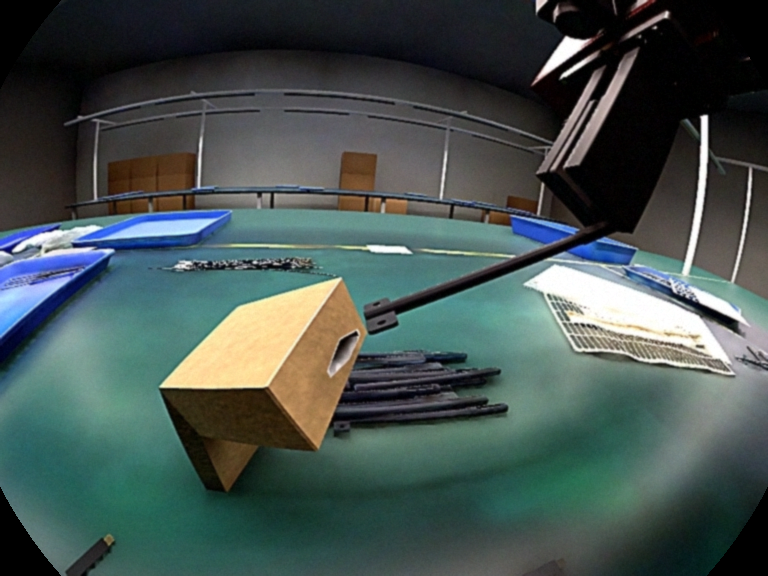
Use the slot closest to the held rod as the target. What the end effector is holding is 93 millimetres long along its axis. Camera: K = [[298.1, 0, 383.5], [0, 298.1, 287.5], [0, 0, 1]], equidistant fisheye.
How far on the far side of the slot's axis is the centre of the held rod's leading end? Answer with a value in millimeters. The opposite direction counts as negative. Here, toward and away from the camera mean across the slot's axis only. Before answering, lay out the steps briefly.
Leading end at (365, 318), slot at (344, 349)
Gap along the axis ≈ 9.2 mm
Pushed straight in, it lands at (334, 324)
Its miss has a component of 6.0 px nearer to the camera
Scale that way ≈ 1.83 px/mm
Offset = 6.0 / 1.83 = 3.3 mm
=> -3.3
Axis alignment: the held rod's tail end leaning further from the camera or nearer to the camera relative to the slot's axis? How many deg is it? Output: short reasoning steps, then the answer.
If it were straight, the held rod would be seen about 66° from end-on
It's seen about 86° from end-on
Its tail end leans 86 - 66 = 20° further from the camera, so its leading end points nearer to the camera
=> 20° further
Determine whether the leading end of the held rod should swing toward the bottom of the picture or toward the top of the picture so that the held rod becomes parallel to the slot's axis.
up
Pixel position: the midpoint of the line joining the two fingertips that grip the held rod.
(584, 200)
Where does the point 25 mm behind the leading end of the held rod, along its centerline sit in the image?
(457, 285)
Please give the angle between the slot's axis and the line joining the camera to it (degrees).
61
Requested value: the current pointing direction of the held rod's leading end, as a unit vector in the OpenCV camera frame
[-0.94, 0.33, -0.02]
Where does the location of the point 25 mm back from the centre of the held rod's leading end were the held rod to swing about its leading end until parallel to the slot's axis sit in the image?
(463, 297)
